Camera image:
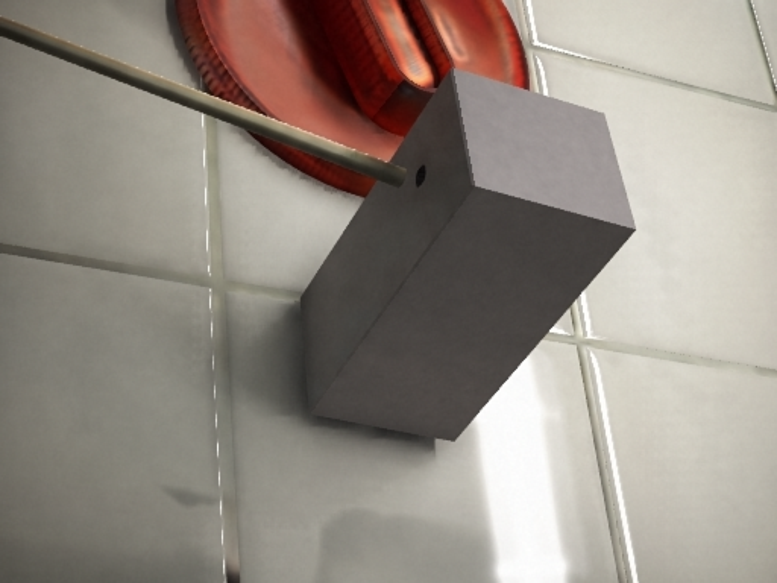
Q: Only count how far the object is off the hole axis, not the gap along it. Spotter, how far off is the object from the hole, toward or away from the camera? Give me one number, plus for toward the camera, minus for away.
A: -2 mm
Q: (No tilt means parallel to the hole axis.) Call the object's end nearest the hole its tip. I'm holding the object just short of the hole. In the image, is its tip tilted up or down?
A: Down
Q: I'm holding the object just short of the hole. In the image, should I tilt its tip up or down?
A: Up
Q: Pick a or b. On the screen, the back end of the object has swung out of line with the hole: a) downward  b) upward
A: b
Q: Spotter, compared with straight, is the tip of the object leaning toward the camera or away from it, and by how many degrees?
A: Toward the camera, 4°
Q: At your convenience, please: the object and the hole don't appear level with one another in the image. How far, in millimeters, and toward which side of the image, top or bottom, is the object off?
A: Toward the bottom, 2 mm
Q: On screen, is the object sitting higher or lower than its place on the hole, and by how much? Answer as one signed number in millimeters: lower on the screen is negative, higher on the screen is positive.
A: -2 mm
